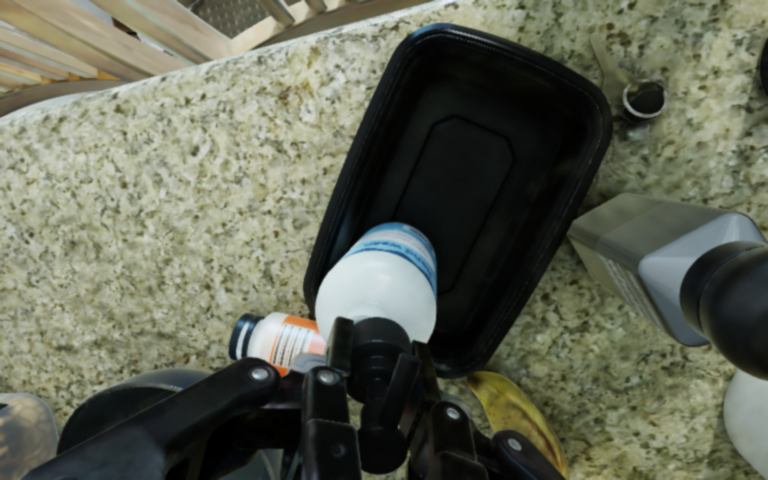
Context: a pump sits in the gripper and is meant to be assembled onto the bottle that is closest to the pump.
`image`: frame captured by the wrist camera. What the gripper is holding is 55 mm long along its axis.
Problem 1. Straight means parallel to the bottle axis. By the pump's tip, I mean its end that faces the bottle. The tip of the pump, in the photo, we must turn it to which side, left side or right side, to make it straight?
right
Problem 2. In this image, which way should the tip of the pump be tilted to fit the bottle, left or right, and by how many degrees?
Right, 10 degrees
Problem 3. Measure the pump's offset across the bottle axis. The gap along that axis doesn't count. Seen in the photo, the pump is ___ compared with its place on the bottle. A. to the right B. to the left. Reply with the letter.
A
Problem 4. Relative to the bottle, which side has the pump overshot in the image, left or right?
Right
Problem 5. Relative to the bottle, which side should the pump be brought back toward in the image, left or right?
Left
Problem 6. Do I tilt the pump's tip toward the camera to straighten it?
No.
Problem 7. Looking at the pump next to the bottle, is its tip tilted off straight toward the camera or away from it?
Its tip is tilted off toward the camera.
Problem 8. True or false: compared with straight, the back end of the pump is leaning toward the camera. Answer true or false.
false
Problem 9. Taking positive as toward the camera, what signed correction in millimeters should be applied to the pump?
-9.2 mm
